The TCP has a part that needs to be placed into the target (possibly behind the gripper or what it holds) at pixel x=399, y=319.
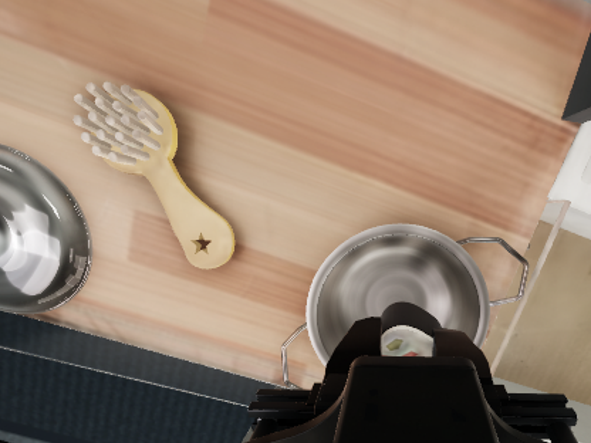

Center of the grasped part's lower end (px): (403, 334)
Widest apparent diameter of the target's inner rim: 164 px
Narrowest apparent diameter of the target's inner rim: 156 px
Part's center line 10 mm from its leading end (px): (403, 347)
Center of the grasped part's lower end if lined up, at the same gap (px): (402, 334)
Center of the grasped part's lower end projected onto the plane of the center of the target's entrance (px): (400, 319)
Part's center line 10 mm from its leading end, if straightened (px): (405, 342)
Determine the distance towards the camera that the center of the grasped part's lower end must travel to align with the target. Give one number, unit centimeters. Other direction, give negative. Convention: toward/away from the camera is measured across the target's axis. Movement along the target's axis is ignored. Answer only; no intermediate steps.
0.03
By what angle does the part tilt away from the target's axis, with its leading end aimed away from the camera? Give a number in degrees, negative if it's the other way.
-12
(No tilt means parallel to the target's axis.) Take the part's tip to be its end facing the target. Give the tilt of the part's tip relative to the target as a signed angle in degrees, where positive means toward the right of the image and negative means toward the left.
+7°
